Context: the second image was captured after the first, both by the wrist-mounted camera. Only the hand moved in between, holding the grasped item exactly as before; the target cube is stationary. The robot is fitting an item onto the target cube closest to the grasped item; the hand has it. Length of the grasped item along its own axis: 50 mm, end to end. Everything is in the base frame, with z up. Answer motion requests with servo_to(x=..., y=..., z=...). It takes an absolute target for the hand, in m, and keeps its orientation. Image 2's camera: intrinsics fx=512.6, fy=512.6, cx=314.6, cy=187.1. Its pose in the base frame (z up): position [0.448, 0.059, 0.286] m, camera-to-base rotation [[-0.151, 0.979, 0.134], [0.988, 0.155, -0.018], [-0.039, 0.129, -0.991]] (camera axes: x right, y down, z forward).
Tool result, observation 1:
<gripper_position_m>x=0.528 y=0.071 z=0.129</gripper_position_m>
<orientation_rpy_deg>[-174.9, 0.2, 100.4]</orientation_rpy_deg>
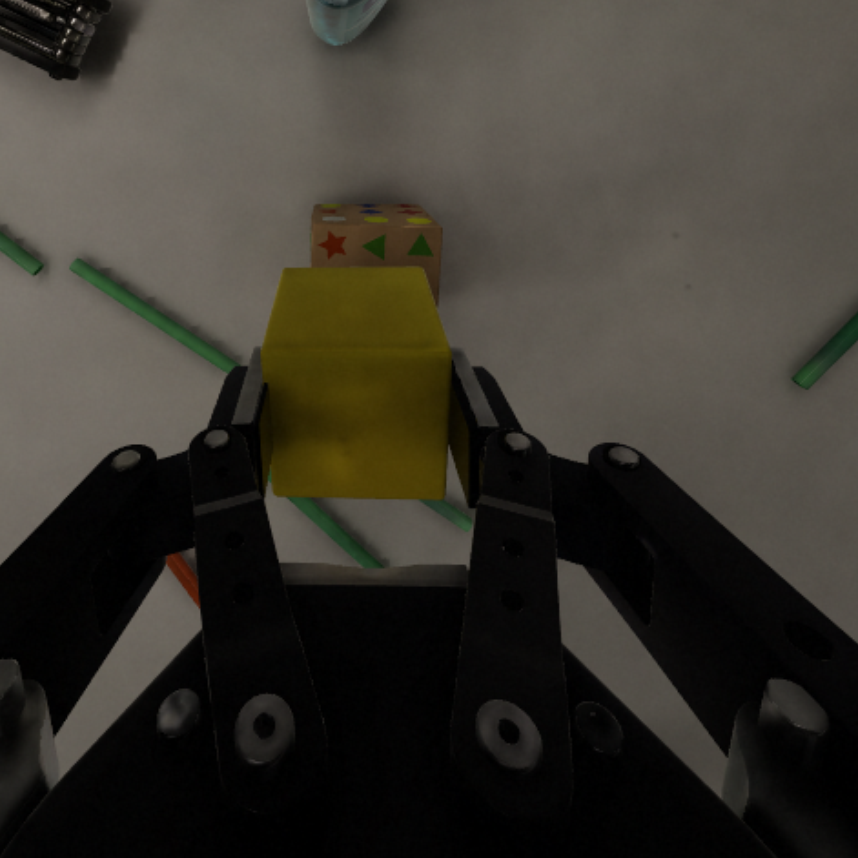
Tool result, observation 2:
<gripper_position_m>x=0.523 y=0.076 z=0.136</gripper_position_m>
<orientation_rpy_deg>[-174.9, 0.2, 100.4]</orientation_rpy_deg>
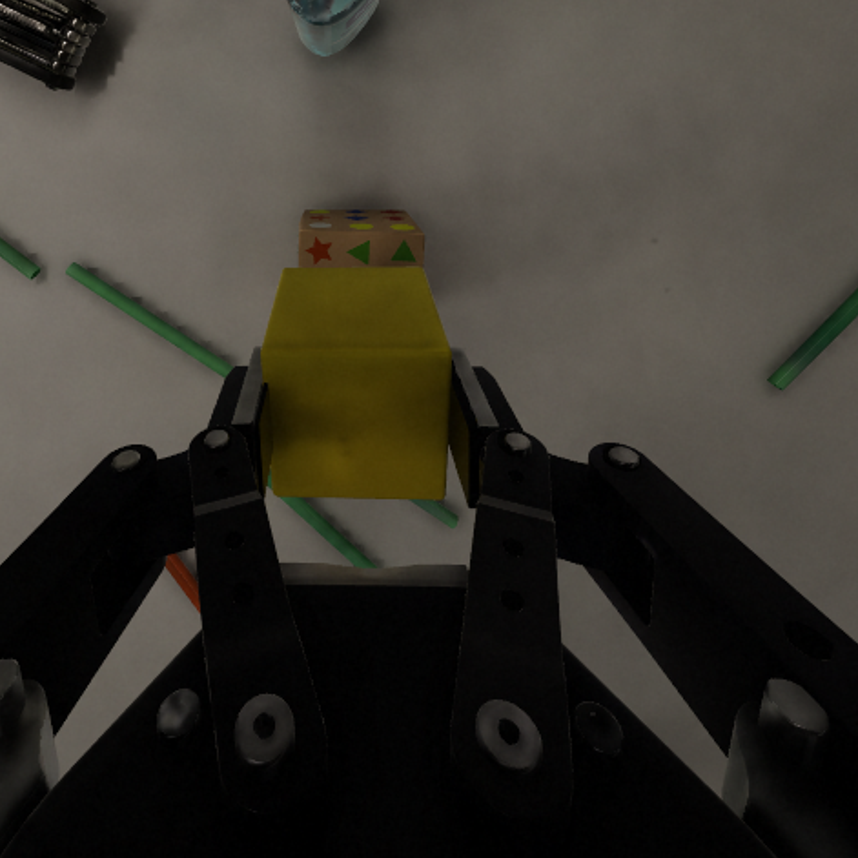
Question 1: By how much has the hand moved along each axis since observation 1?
x=-0.005 y=0.005 z=0.007
